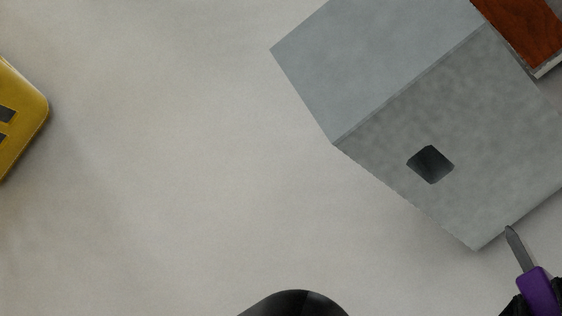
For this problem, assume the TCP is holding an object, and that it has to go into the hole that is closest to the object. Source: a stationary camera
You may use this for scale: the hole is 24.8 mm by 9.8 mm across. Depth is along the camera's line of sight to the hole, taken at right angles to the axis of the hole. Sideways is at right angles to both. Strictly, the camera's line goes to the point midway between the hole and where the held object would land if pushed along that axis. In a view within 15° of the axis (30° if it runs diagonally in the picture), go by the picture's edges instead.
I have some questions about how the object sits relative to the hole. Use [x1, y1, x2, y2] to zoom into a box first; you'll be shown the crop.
[262, 16, 562, 316]
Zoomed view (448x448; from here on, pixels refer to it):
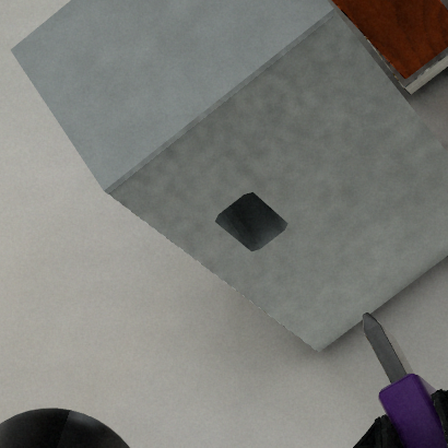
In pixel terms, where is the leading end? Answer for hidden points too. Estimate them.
[370, 318]
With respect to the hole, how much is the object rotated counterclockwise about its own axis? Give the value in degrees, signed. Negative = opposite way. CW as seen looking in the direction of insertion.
0
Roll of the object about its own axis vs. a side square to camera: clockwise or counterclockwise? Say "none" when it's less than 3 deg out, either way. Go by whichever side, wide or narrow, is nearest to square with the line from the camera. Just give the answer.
counterclockwise
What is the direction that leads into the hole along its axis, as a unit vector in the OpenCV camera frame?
[-0.46, -0.73, 0.50]
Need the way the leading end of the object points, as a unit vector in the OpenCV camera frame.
[-0.36, -0.79, 0.49]
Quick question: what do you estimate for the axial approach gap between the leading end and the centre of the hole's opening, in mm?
33 mm
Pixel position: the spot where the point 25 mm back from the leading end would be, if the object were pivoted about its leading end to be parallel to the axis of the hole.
[442, 417]
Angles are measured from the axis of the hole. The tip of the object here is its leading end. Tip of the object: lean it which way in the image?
Left
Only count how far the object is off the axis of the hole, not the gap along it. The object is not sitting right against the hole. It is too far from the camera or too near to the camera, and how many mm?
Too near to the camera, by 1 mm.
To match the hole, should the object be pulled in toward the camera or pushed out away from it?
Pushed out
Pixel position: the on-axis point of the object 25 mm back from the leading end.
[428, 425]
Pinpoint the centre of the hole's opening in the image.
[252, 222]
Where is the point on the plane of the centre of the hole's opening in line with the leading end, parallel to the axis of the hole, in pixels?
[282, 197]
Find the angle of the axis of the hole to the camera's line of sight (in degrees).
64 deg
